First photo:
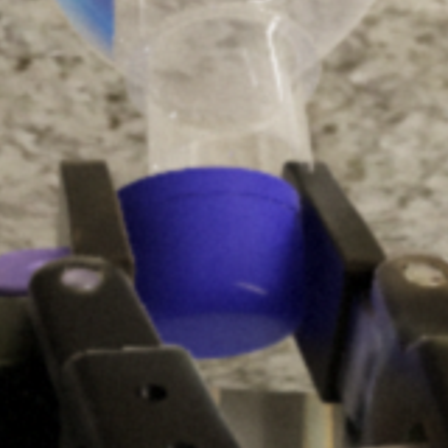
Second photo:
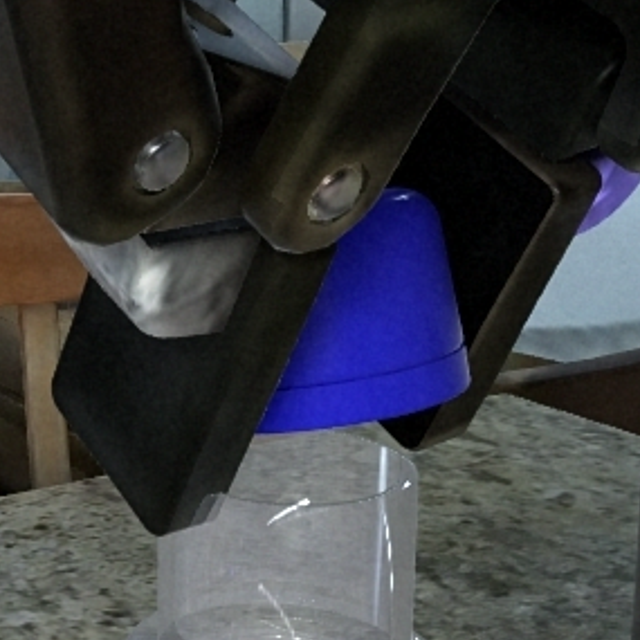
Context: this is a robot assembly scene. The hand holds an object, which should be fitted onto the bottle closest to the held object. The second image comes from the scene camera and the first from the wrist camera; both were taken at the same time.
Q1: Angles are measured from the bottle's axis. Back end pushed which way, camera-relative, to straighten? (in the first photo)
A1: Toward the camera.

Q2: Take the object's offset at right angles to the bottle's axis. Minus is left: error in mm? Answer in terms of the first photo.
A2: -5.1 mm

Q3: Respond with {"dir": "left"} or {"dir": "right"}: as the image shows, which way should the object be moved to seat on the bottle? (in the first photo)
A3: {"dir": "right"}
